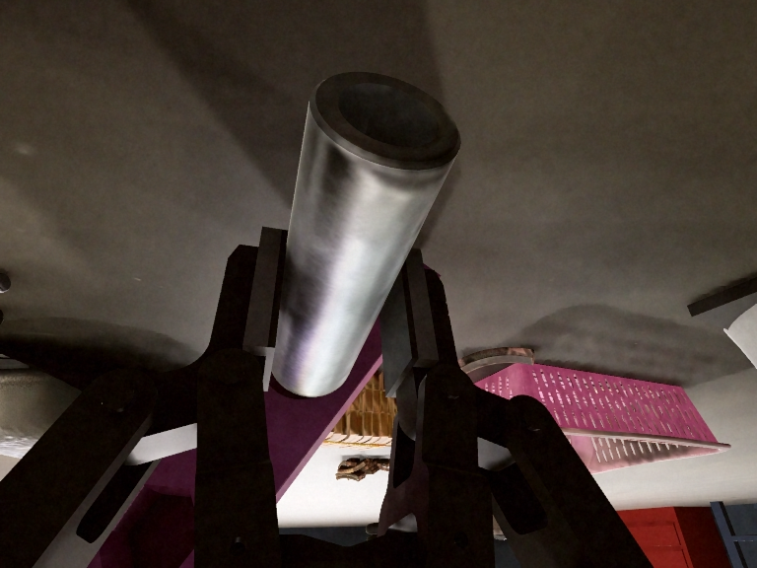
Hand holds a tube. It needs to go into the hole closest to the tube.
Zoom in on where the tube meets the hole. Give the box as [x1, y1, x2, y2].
[100, 178, 490, 568]
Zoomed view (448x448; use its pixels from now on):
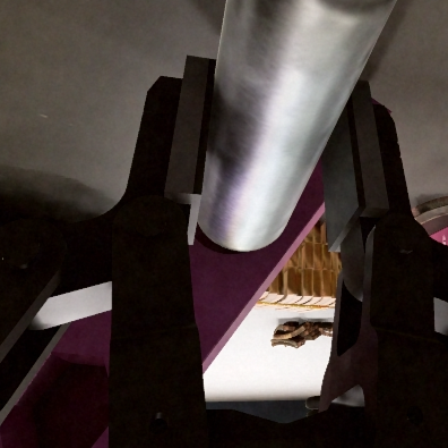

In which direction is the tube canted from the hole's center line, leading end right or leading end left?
left

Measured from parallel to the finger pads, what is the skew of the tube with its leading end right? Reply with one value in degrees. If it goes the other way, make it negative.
0

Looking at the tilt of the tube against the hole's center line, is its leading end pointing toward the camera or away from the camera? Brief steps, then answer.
Leading end at [242, 207]
50 mm back along its center line: [272, 112]
If it were straight, that would be at [258, 131]
The difference has a component of 22.1 px away from the camera
At about 3.59 px/mm, that's 22.1 / 3.59 = 6.2 mm
Its rear end leans asin(6.2 / 50) = 7° that way, so its leading end points toward the camera
Answer: toward

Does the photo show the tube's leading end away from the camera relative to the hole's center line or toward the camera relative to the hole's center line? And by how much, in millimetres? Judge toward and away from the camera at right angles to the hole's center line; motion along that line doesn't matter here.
toward, 6.4 mm

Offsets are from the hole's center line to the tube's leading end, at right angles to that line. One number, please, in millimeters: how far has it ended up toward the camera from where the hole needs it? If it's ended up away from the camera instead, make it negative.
+6.4 mm

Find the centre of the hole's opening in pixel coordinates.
[232, 208]

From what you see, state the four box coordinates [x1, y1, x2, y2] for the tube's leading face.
[194, 167, 288, 252]

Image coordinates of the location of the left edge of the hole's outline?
[186, 201]

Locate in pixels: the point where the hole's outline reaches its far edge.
[240, 167]

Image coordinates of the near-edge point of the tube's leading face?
[234, 251]

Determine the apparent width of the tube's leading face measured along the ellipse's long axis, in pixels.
95 px

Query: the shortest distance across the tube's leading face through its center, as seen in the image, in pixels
85 px

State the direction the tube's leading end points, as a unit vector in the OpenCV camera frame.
[-0.26, 0.59, 0.76]

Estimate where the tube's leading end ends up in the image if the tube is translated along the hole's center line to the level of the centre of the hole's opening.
[238, 227]
